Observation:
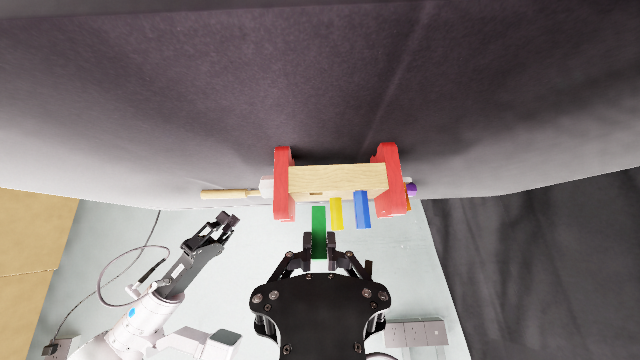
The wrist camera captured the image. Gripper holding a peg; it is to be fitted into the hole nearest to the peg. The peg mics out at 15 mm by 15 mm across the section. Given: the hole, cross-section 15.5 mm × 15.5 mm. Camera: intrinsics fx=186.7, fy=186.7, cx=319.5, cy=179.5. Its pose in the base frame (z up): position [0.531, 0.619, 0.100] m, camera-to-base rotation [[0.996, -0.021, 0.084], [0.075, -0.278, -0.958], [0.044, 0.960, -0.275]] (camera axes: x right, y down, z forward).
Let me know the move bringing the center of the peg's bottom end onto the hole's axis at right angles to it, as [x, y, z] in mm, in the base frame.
[-2.4, 0.1, 0.0]

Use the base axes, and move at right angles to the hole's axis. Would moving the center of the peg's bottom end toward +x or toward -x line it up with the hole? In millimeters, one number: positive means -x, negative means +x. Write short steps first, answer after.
Move to the right ≈ -2.4 mm, along [1.00, 0.07, 0.00]
Move away from the viewer ≈ -0.3 mm, along [0.07, -1.00, 0.00]
x: -2.4 × 1.0 + -0.3 × 0.07 = -2.4 mm
Final answer: +2.4

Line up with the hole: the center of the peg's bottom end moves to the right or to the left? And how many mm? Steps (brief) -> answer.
Leading end at (318, 208), hole at (315, 194)
Gap along the axis ≈ 15.9 mm
Pushed straight in, it lands at (317, 193)
Its miss has a component of 2.1 px to the right
Scale that way ≈ 0.88 px/mm
Offset = 2.1 / 0.88 = 2.4 mm
Final answer: Left, 2.4 mm

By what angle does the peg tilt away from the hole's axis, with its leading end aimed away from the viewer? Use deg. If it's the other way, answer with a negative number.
+14

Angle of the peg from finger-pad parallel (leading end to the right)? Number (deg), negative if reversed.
0

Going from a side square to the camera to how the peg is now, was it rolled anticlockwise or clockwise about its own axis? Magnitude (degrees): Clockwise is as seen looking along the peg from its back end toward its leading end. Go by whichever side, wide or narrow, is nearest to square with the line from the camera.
Can't tell exactly from this view: probably between 12° clockwise and 23° anticlockwise. I'd look again from closer, or from another side.

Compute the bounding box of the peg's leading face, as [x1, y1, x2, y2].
[311, 205, 325, 210]

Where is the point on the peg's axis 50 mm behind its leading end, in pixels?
(319, 256)

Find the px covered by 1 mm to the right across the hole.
0.9

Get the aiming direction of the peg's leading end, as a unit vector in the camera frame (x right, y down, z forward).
[-0.02, -0.86, 0.51]
